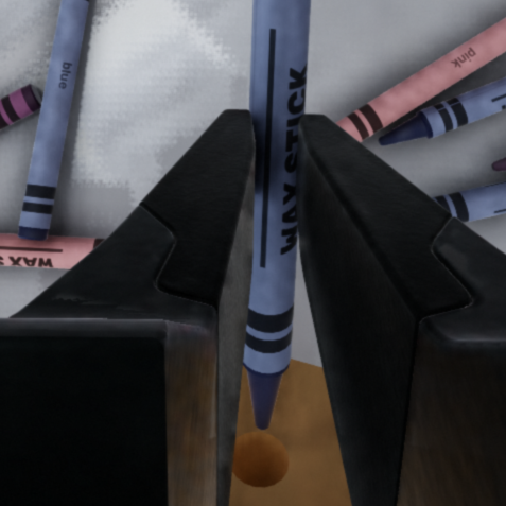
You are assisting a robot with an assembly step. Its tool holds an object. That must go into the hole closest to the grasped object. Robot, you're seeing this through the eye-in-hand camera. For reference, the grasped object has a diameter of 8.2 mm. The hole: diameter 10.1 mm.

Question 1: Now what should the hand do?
Shift the object 2 mm nearer to the camera. Then push it straight in.
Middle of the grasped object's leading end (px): (262, 425)
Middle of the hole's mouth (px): (258, 458)
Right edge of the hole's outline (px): (289, 461)
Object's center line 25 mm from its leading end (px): (268, 298)
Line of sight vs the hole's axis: 41 deg
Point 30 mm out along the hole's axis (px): (265, 305)
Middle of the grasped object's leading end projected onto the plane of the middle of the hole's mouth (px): (261, 445)
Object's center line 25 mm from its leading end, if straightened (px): (268, 299)
